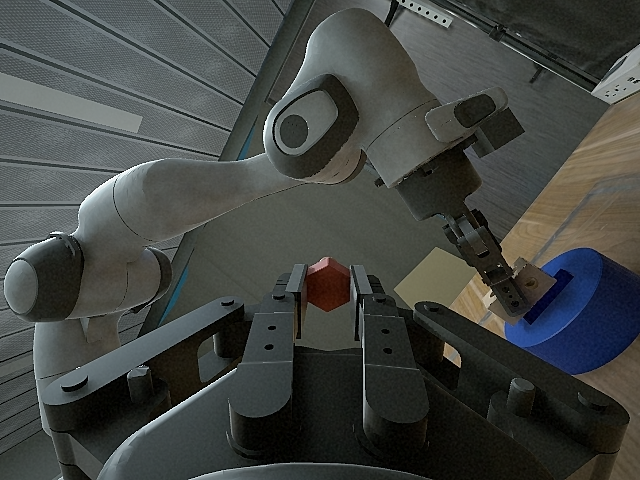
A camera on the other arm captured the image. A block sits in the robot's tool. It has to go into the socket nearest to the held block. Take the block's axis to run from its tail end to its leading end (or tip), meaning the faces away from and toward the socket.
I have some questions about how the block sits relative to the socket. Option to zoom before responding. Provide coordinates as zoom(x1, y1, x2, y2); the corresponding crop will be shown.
zoom(470, 250, 610, 390)
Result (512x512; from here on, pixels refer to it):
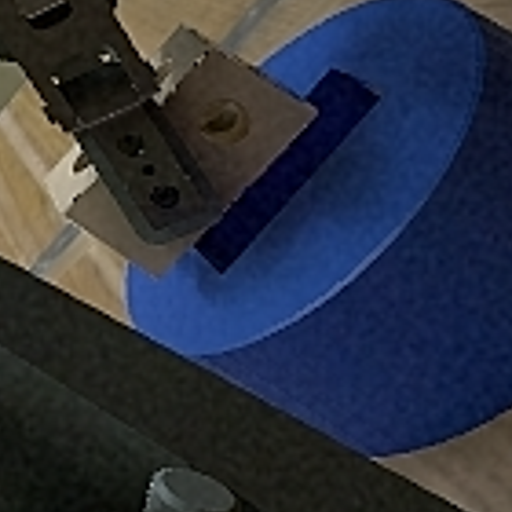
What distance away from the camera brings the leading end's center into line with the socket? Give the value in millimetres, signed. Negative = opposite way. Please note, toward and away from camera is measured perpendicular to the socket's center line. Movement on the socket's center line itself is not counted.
6.1
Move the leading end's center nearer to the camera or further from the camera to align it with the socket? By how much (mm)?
Further, 6.1 mm
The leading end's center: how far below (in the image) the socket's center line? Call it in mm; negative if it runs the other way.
11.0
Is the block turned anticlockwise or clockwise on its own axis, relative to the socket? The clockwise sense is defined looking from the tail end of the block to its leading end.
Clockwise
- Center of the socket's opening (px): [277, 168]
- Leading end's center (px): [220, 180]
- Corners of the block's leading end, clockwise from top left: [281, 81], [321, 112], [158, 281], [134, 238]
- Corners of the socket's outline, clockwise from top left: [331, 67], [388, 90], [222, 275], [182, 236]
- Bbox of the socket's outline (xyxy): [182, 67, 388, 275]
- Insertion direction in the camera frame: [0.81, 0.56, -0.20]
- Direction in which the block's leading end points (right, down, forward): [0.81, 0.56, -0.20]
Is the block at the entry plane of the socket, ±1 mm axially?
No
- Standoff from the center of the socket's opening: 11.7 mm
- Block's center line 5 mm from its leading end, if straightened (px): [203, 169]
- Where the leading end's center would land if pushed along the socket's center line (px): [260, 205]
